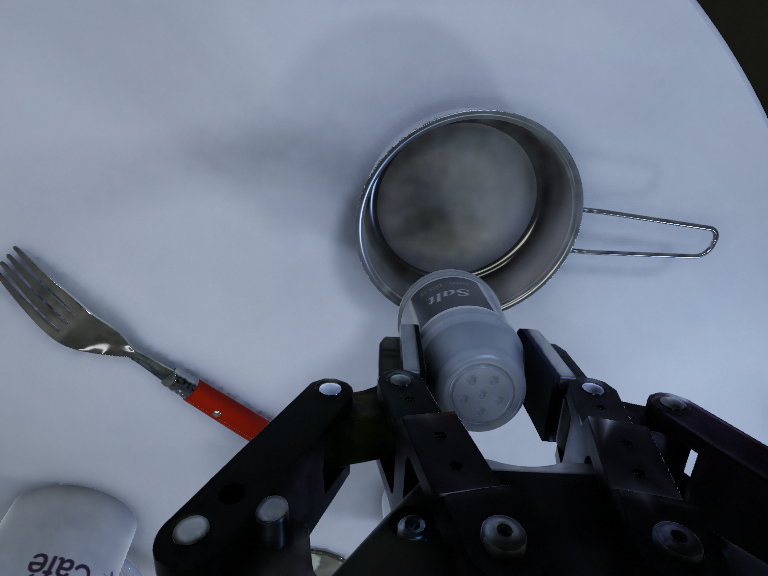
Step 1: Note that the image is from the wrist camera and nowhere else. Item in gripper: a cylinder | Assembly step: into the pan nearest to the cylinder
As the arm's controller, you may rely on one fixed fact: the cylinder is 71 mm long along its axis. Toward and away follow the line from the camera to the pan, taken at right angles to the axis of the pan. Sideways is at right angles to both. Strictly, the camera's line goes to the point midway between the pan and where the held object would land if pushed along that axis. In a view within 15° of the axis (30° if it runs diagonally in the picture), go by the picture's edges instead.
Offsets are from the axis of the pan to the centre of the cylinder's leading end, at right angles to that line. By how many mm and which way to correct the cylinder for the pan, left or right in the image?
22.7 mm right
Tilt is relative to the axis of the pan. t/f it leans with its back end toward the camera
true
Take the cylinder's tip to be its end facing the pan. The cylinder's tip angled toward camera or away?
away
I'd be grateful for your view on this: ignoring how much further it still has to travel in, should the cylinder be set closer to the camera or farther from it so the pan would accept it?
closer
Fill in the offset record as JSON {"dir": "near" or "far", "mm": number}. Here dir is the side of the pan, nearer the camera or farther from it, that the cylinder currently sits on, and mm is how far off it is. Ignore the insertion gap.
{"dir": "far", "mm": 29.8}
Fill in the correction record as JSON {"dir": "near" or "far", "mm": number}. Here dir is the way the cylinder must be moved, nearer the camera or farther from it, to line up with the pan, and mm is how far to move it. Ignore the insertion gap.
{"dir": "near", "mm": 29.8}
